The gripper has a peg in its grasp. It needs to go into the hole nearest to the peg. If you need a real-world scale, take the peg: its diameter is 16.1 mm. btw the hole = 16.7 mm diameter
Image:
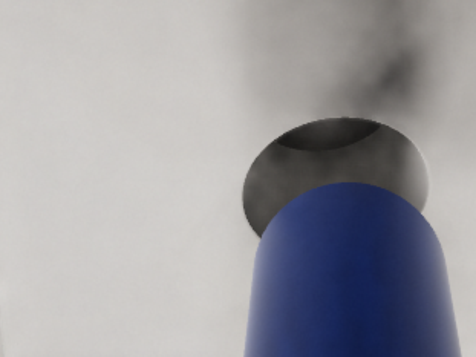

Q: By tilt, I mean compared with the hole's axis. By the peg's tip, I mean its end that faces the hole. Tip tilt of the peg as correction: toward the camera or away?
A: As correction, the tip should be tilted 20° toward the camera.
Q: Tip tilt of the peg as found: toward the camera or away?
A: As found, the tip is tilted 20° away from the camera.
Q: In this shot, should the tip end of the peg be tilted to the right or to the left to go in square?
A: It should be tilted to the left.
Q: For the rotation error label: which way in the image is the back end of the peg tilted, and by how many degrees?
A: Left, 4°
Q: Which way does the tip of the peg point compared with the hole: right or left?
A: Right
